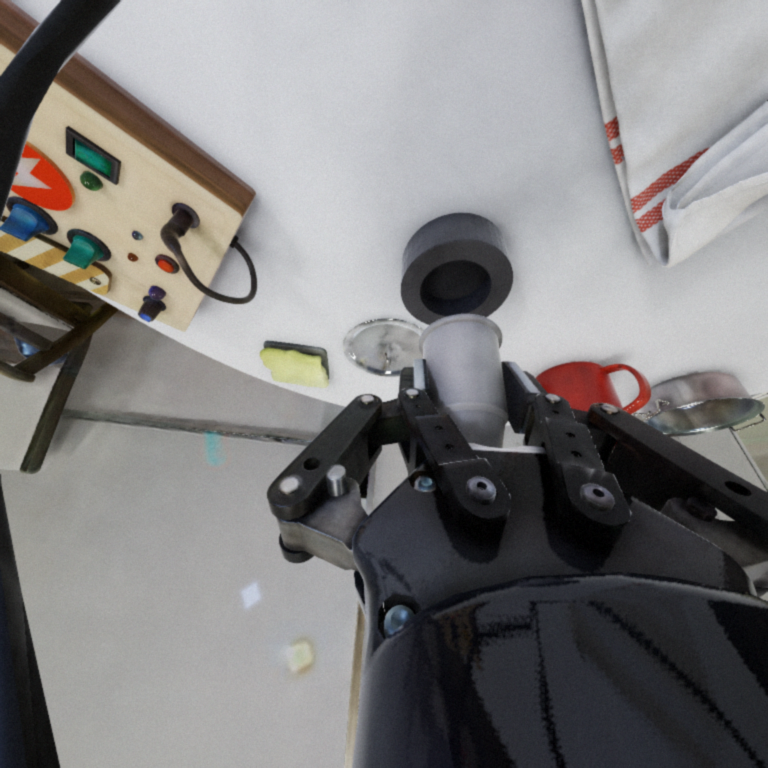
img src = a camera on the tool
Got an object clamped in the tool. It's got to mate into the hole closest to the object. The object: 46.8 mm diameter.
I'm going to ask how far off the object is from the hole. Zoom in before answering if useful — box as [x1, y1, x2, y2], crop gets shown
[270, 160, 580, 470]
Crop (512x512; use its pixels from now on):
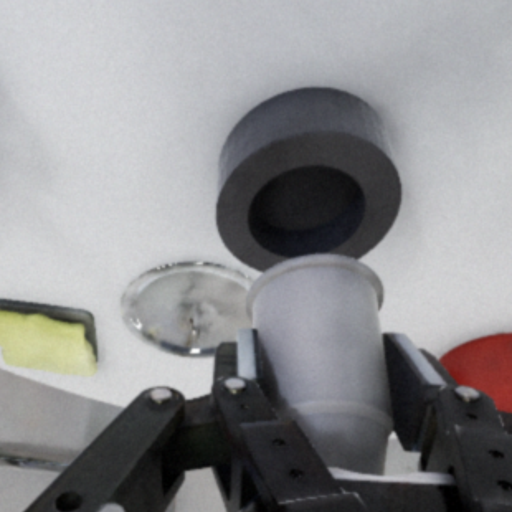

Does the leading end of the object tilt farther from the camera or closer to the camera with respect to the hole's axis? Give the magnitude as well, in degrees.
closer, 0.7°

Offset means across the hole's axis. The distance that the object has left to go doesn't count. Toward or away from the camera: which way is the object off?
Toward the camera

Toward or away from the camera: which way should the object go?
Away from the camera

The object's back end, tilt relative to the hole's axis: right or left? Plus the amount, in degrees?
left, 0.5°

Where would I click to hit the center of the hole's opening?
[305, 216]

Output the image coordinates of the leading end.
[312, 298]

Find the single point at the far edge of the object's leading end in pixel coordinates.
[315, 336]

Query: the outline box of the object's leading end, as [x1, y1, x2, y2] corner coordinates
[246, 251, 382, 336]

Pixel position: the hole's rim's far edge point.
[309, 257]

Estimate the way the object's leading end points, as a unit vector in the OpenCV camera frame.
[0.07, -0.85, 0.52]

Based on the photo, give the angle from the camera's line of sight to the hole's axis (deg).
41.0°

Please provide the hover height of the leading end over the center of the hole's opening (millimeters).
57.7 mm

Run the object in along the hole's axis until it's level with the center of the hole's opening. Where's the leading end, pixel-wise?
[301, 192]

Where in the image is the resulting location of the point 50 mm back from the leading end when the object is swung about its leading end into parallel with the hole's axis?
[324, 428]
